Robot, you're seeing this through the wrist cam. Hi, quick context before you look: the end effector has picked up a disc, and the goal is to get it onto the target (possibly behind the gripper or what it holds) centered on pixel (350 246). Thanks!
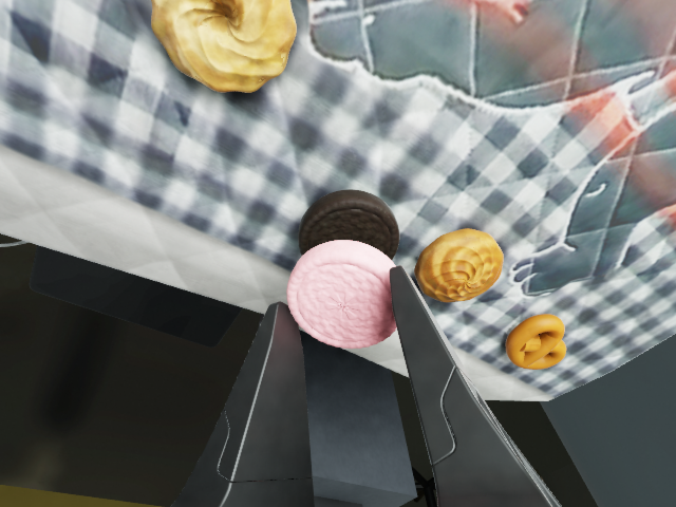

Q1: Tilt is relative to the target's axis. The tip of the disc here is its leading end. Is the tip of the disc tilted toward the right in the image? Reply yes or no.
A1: yes
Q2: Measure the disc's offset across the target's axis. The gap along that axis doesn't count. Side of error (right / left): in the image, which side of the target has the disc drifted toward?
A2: Left
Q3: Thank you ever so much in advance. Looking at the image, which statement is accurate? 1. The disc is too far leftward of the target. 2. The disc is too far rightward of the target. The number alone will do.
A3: 1
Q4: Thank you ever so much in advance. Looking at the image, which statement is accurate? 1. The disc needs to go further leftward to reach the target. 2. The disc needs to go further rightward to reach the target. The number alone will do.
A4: 2
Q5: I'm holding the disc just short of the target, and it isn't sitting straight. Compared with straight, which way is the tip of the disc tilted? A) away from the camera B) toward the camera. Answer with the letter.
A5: A
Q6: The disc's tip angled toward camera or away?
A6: away
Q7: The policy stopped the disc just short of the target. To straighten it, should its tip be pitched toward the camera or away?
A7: Its tip should be pitched toward the camera.
